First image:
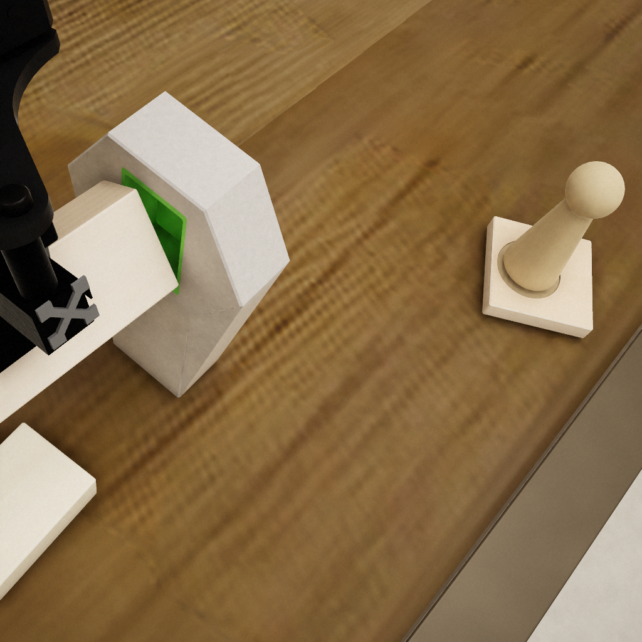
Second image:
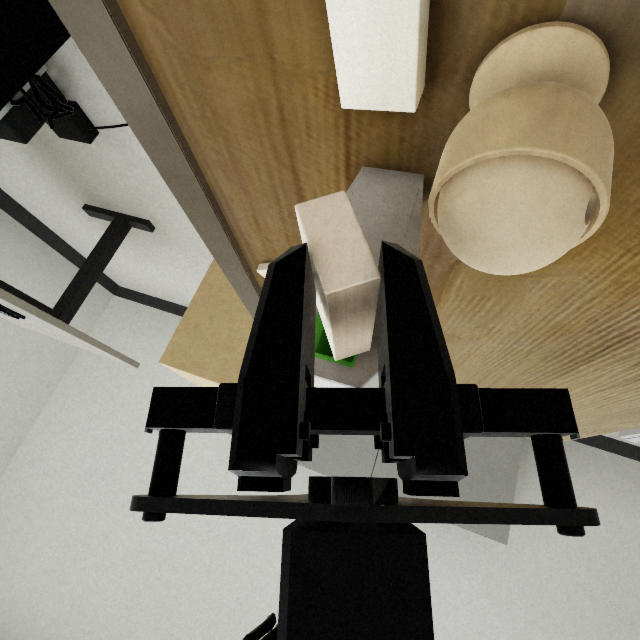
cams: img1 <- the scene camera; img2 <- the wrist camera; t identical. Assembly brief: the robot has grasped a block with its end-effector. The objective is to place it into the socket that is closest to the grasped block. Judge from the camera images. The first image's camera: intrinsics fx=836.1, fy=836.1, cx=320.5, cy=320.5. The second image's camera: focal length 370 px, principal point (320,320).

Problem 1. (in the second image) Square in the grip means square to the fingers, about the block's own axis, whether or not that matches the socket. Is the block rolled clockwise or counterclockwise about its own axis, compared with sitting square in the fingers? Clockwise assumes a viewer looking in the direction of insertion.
counterclockwise
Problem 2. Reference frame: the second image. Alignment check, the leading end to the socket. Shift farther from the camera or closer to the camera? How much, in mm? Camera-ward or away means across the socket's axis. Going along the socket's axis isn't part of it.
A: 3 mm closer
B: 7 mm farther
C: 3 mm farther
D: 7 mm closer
C
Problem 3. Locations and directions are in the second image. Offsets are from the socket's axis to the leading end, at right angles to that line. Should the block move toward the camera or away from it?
away
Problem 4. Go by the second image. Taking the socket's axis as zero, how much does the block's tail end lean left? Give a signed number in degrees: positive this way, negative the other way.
-3
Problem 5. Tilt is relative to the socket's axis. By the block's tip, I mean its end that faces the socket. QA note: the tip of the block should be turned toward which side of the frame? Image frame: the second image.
Right
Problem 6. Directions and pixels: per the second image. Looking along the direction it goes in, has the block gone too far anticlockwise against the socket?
Yes
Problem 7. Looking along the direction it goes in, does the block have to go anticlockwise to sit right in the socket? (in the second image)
No
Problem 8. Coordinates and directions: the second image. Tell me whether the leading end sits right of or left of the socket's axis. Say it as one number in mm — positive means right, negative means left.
-1
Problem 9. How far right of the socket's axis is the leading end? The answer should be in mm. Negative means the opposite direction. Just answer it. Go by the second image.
-1
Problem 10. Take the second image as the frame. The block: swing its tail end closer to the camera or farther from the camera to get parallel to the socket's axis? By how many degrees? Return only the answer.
farther, 3°
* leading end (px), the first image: (142,233)
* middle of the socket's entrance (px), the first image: (151,235)
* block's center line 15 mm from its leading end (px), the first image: (97,265)
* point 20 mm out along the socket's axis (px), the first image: (96,281)
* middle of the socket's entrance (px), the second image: (342,319)
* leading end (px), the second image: (341,323)
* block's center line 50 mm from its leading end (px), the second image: (336,258)
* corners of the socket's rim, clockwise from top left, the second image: (332,280), (375,289), (352,362), (307,350)
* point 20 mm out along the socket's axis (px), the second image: (337,297)
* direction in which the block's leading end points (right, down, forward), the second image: [0.08, 0.38, 0.92]
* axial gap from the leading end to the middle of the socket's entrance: 3 mm
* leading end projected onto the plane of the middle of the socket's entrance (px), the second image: (341,325)
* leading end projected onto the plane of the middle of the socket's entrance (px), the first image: (149,227)
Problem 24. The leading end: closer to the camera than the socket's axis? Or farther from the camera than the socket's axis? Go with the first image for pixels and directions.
closer
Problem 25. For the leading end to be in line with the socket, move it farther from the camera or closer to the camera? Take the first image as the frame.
farther
